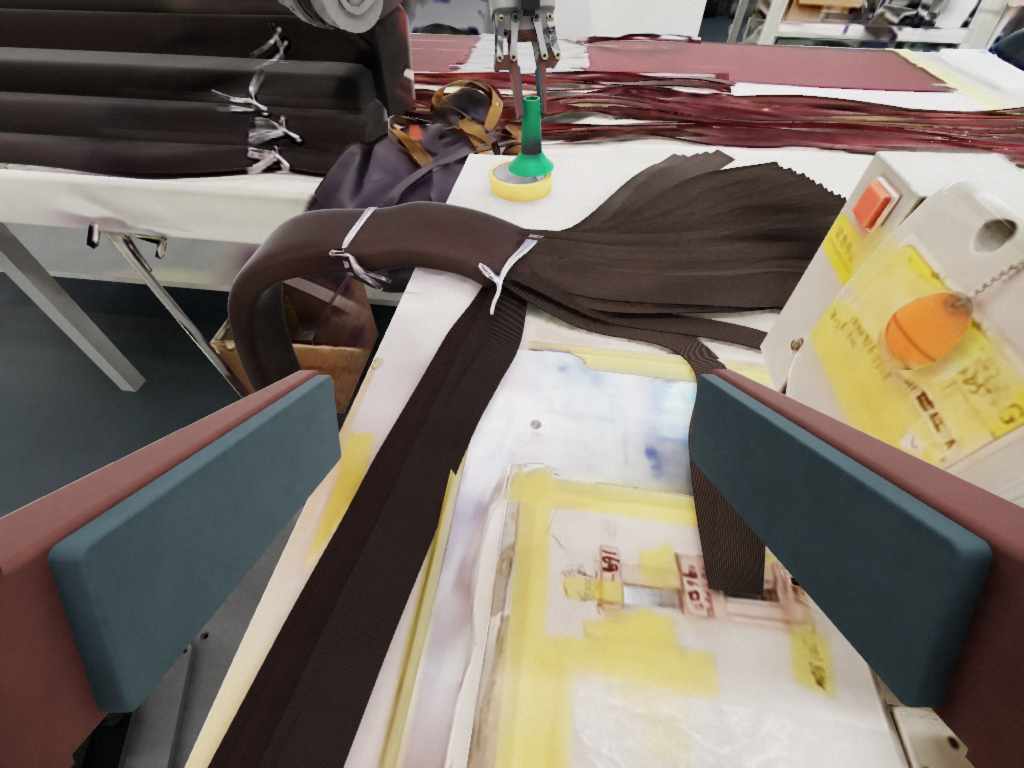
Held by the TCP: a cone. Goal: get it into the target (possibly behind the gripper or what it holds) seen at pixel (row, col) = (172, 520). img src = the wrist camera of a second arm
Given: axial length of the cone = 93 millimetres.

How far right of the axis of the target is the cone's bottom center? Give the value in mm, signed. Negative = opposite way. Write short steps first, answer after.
Bottom at (531, 167), target at (520, 172)
Gap along the axis ≈ 4.4 mm
Pushed straight in, it lands at (530, 170)
Its miss has a component of 10.9 px right
Scale that way ≈ 0.65 px/mm
Offset = 10.9 / 0.65 = 16.8 mm
So: 16.8
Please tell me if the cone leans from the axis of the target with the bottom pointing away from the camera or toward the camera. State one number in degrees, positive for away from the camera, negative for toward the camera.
-2
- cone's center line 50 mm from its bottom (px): (531, 132)
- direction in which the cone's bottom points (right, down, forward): [0.03, 0.69, 0.73]
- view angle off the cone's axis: 69 deg
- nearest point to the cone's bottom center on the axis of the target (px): (520, 169)
